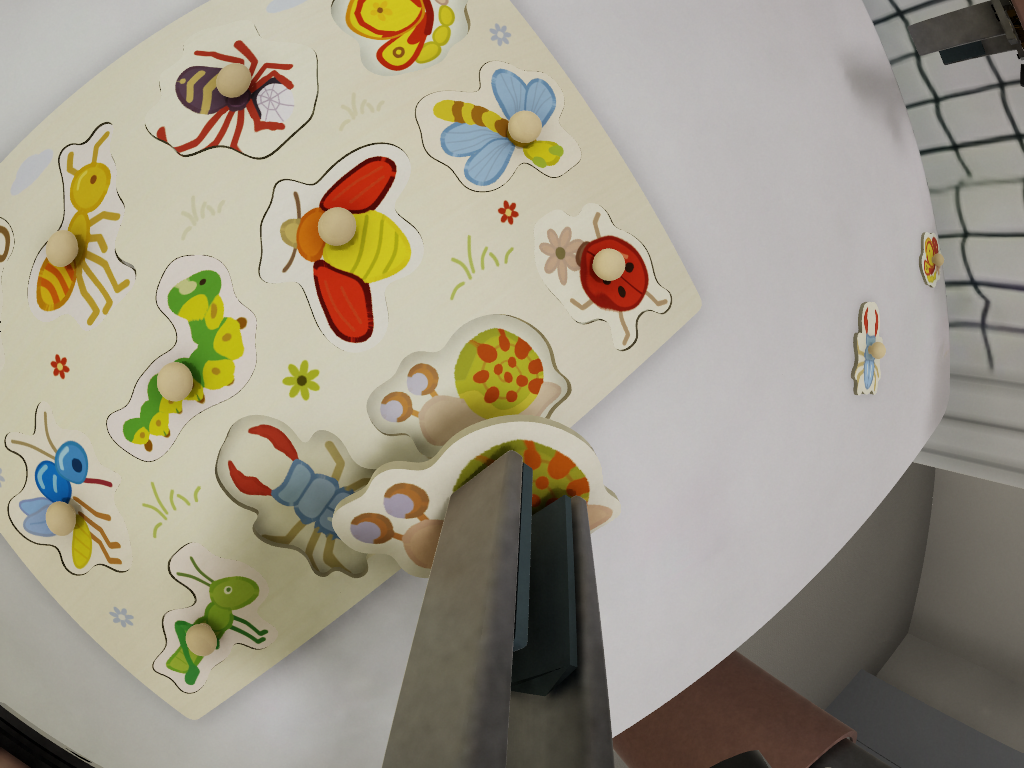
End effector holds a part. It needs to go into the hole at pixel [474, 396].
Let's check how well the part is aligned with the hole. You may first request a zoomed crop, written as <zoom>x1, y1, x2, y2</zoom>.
<zoom>190, 190, 650, 650</zoom>
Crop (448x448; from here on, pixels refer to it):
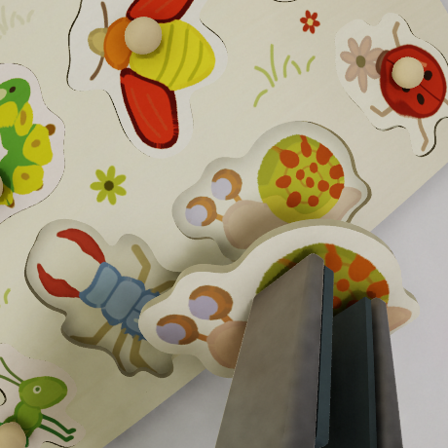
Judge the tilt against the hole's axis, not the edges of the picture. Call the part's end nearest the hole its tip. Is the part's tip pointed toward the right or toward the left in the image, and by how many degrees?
Toward the right, 13°
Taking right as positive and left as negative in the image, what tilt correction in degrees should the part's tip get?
-13°
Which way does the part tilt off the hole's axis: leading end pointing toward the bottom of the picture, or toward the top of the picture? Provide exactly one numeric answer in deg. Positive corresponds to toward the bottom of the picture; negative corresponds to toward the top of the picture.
-18
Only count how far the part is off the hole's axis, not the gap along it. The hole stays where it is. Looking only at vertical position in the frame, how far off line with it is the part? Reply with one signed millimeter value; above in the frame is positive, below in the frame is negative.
-23.3 mm
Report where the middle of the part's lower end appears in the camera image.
x=279, y=313
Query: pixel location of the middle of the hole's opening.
x=276, y=201
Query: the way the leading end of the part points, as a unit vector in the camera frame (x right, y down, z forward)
[-0.13, -0.41, 0.90]
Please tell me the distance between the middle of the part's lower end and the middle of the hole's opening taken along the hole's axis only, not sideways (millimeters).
48.0
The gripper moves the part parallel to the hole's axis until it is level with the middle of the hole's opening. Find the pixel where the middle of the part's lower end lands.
x=240, y=266
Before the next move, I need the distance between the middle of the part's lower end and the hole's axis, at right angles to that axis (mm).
27.2
